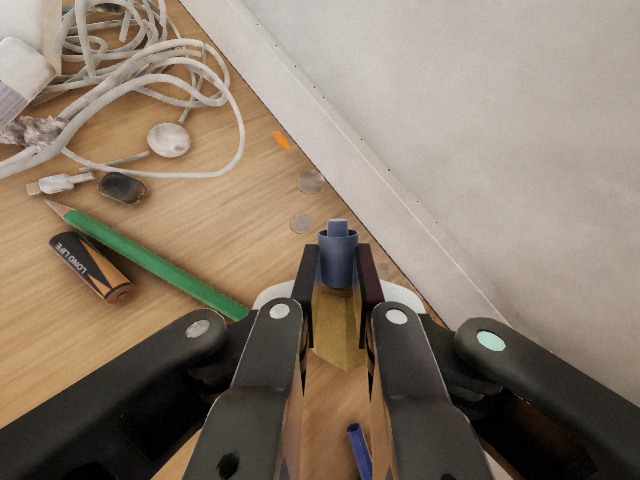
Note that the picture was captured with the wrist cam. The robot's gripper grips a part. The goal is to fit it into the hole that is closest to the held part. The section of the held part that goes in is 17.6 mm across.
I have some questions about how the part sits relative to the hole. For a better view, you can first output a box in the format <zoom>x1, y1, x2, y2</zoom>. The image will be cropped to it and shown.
<zoom>240, 210, 420, 390</zoom>
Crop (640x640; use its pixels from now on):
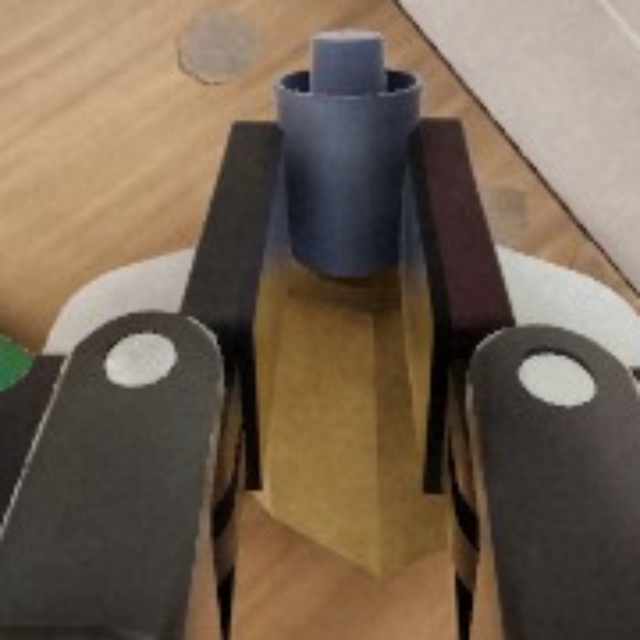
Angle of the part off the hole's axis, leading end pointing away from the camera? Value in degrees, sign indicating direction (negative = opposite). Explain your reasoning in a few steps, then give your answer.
If it were straight, the part would be seen about 64° from end-on
It's seen about 66° from end-on
Its back end leans 66 - 64 = 2° farther from the camera, so its leading end points closer to the camera
=> -2
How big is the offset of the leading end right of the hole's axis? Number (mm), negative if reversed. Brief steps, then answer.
Leading end at (348,251), hole at (376,249)
Gap along the axis ≈ 7.2 mm
Pushed straight in, it lands at (350,301)
Its miss has a component of 27.3 px left
Scale that way ≈ 7.13 px/mm
Offset = 27.3 / 7.13 = 3.8 mm
=> -3.8
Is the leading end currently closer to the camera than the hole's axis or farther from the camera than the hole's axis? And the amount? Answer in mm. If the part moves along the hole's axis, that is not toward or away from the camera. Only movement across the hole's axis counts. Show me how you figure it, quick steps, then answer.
Leading end at (348,251), hole at (376,249)
Gap along the axis ≈ 7.2 mm
Pushed straight in, it lands at (350,301)
Its miss has a component of 51.3 px closer to the camera
Scale that way ≈ 3.36 px/mm
Offset = 51.3 / 3.36 = 15.3 mm
=> 15.3 mm closer
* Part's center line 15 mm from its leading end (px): (347,140)
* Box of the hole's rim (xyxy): [298, 218, 456, 288]
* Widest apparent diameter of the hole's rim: 158 px
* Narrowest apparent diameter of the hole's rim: 70 px
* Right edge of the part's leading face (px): (407,252)
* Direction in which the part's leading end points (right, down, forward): [0.03, 0.97, 0.24]
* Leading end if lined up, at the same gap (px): (374,205)
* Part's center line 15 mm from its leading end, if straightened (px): (344,141)
